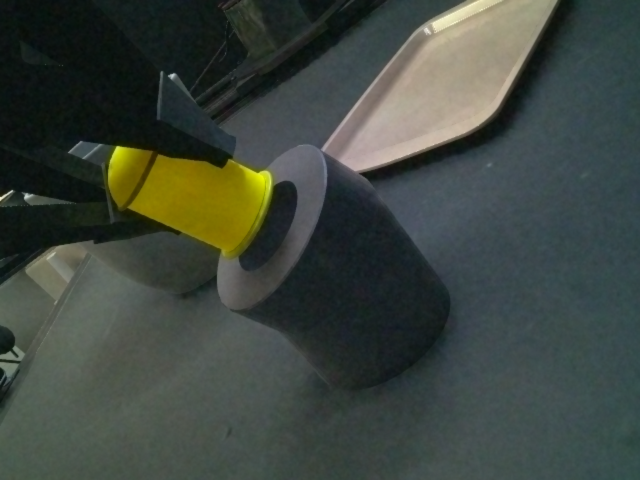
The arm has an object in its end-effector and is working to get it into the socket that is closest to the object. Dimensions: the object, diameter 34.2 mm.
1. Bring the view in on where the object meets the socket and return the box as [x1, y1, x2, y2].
[70, 50, 410, 390]
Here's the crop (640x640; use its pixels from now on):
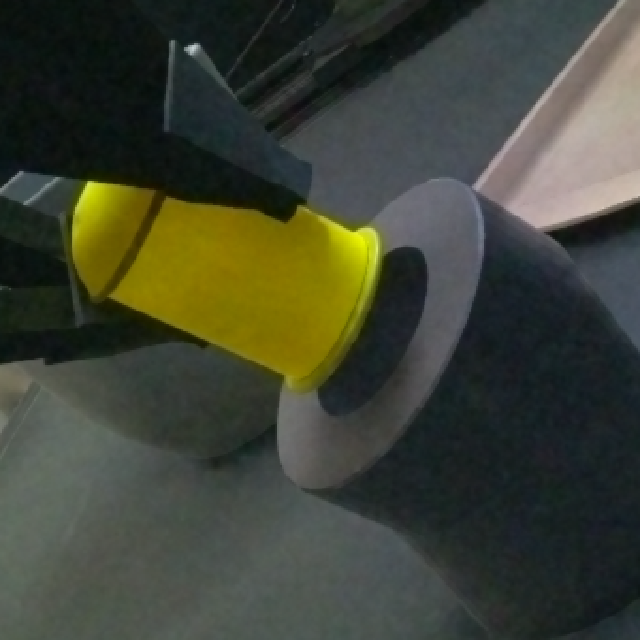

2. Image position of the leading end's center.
[336, 311]

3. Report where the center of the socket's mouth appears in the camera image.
[370, 329]

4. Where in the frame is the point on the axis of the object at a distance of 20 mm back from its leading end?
[241, 266]

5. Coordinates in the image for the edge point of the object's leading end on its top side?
[376, 229]

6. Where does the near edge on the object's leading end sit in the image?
[363, 326]

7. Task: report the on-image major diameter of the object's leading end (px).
182

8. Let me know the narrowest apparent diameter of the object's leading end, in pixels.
57

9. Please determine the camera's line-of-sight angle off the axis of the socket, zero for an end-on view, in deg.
66

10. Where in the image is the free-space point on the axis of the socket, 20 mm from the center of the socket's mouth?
[283, 284]

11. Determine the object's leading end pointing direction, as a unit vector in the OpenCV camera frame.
[0.82, 0.39, 0.42]

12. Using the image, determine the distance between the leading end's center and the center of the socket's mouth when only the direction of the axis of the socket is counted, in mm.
9.2

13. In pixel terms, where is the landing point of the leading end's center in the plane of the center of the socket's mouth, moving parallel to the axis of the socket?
[376, 332]

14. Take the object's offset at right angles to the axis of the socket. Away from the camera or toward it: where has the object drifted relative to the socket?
Toward it

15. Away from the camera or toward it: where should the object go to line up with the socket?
Away from it

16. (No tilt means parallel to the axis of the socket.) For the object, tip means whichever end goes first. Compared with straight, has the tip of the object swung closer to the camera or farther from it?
closer

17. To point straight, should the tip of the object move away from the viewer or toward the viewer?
away

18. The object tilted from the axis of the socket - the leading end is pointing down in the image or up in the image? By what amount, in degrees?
2° up

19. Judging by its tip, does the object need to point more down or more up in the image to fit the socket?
down
